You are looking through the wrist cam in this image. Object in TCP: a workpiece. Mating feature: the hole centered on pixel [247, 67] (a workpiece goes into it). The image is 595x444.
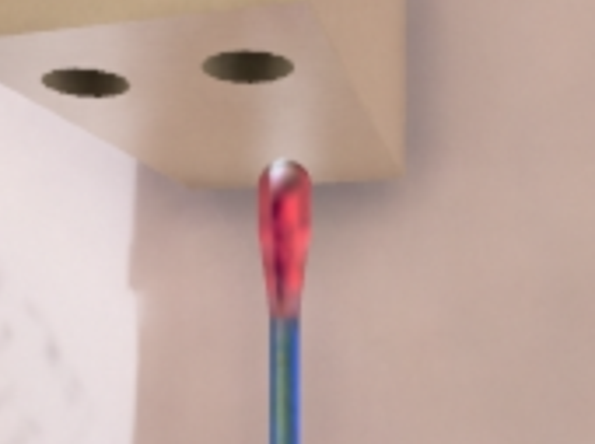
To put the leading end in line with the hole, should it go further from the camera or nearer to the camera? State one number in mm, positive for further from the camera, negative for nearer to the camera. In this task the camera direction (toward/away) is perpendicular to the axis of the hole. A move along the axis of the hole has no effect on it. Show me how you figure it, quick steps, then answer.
Leading end at x=284, y=159, hole at x=247, y=67
Gap along the axis ≈ 7.9 mm
Pushed straight in, it lands at x=284, y=88
Its miss has a component of 20.9 px further from the camera
Scale that way ≈ 3.11 px/mm
Offset = 20.9 / 3.11 = 6.7 mm
Answer: -6.7
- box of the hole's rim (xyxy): [201, 50, 293, 83]
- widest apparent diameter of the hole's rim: 92 px
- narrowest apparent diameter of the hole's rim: 33 px
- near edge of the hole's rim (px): x=246, y=50
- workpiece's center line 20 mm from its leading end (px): x=284, y=338
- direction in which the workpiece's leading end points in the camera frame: [0.00, -1.00, 0.00]
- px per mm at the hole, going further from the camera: 3.4
